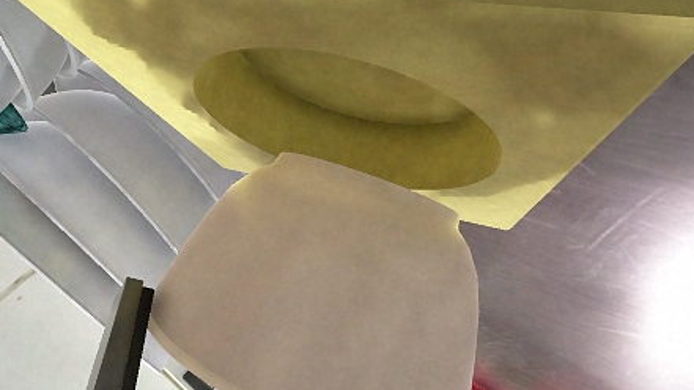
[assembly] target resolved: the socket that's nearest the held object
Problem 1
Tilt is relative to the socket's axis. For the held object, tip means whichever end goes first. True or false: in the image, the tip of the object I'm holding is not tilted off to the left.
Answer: True

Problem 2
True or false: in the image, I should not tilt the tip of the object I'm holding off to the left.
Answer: False

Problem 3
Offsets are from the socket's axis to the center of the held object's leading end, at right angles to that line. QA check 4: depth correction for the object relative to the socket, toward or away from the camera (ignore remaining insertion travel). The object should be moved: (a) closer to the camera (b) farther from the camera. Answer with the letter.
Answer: a

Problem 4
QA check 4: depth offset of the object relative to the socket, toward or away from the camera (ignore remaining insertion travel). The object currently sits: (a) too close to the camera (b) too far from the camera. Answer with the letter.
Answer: b

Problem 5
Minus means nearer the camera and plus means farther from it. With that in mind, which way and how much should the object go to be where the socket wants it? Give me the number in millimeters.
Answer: -3.7 mm

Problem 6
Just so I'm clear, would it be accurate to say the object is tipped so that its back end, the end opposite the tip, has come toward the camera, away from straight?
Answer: No

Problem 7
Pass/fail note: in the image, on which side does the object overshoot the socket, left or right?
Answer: Right

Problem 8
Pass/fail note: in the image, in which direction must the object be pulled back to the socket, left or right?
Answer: Left
